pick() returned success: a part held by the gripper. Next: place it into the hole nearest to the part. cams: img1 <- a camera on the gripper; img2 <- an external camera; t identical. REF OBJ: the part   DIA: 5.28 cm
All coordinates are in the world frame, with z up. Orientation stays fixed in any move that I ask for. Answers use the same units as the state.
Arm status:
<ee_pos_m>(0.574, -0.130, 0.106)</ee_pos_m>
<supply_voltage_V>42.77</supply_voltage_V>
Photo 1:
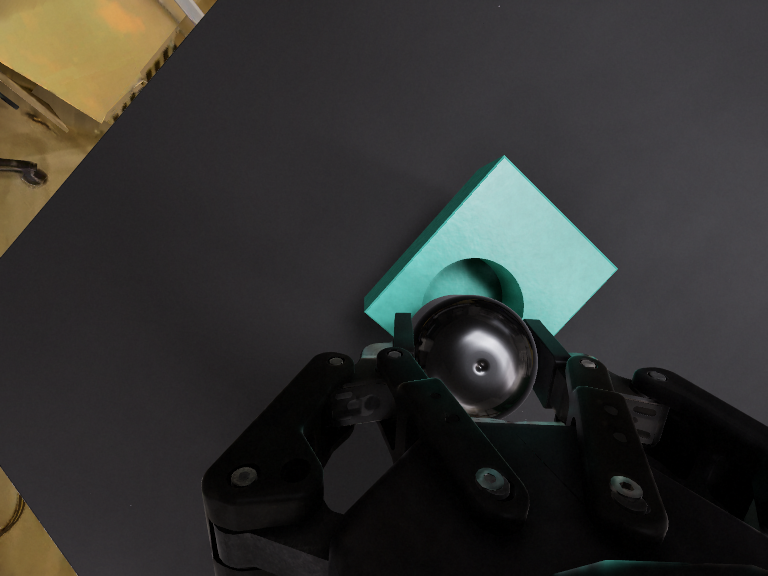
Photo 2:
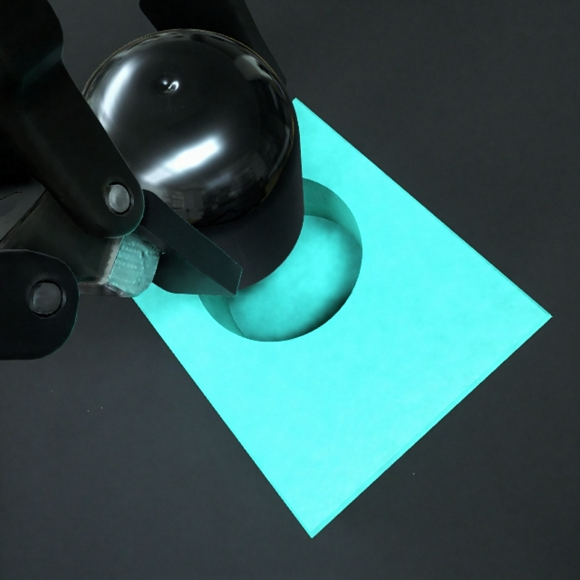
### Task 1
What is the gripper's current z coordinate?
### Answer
0.106 m
